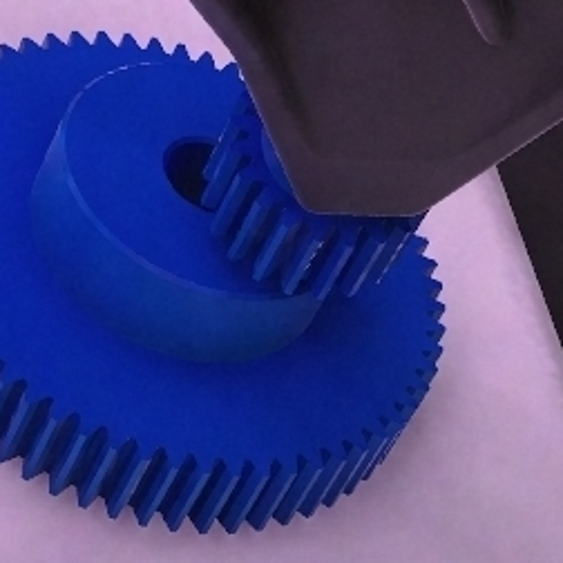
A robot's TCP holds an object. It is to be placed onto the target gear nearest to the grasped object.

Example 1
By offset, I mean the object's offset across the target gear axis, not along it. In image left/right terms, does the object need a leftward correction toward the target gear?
Yes
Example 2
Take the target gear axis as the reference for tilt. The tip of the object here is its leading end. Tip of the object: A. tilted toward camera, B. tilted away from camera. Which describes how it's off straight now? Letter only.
B
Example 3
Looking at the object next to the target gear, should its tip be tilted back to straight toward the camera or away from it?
Its tip should be tilted back toward the camera.
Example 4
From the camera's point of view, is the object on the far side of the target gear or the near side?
The near side
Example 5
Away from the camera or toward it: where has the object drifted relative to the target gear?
Toward it
